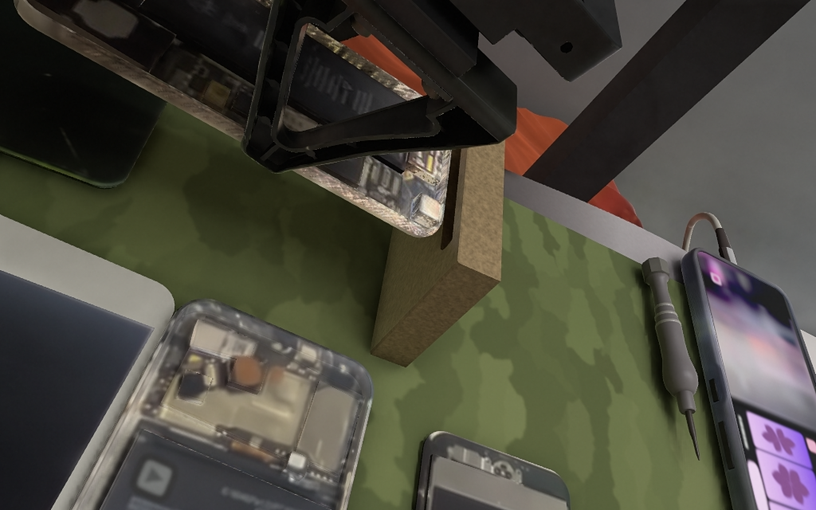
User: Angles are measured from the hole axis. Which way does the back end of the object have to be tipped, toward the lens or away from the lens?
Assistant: Away from the lens

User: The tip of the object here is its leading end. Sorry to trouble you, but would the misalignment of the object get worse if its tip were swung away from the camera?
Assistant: Yes

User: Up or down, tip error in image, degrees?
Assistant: Down 5°

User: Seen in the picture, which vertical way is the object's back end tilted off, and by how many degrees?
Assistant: Up, 5°

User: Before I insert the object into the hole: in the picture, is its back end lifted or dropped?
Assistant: Lifted

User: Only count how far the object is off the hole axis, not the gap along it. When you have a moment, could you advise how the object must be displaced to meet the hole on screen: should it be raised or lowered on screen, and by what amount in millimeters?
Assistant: Raised, 1.3 mm
